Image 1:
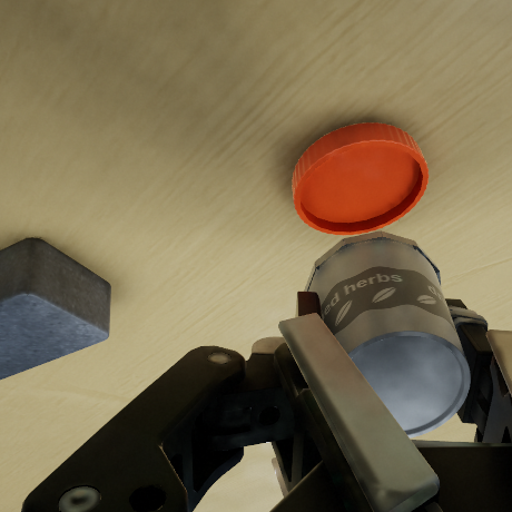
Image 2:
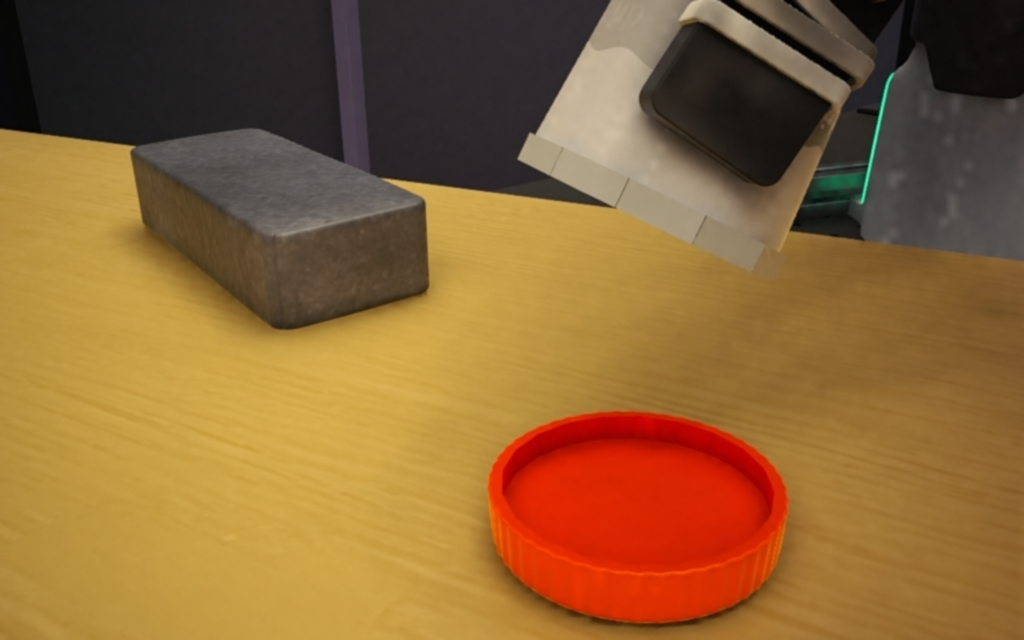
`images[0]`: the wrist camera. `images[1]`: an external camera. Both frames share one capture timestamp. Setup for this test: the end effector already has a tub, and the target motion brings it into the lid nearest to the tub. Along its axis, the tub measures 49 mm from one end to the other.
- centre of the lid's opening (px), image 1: (361, 192)
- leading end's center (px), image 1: (371, 293)
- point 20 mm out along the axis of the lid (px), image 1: (371, 234)
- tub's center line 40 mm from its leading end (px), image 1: (393, 367)
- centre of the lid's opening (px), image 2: (635, 481)
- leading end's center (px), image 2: (642, 219)
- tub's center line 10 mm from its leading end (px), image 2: (671, 162)
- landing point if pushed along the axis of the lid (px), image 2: (632, 463)
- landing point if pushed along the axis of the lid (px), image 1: (346, 191)
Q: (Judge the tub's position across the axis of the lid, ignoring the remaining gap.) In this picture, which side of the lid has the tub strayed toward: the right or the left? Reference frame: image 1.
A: It has strayed toward the left.
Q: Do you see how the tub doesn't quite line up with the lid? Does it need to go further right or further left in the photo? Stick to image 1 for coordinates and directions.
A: It needs to go further right.
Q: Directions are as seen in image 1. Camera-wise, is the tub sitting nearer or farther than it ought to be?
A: nearer
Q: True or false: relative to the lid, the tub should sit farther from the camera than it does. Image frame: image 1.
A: True
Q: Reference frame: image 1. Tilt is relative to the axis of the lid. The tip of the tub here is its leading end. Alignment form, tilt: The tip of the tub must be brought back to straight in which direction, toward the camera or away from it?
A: The tip must be brought back 29° toward the camera.
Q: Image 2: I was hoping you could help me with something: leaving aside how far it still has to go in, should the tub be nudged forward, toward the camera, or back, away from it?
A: forward
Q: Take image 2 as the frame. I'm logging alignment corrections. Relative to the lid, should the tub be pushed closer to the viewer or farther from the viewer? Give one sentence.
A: It should be pushed closer to the viewer.
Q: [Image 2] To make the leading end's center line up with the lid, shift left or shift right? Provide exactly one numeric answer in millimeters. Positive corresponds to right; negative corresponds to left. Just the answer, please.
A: 0.7
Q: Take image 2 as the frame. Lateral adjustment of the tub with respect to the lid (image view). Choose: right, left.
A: Right
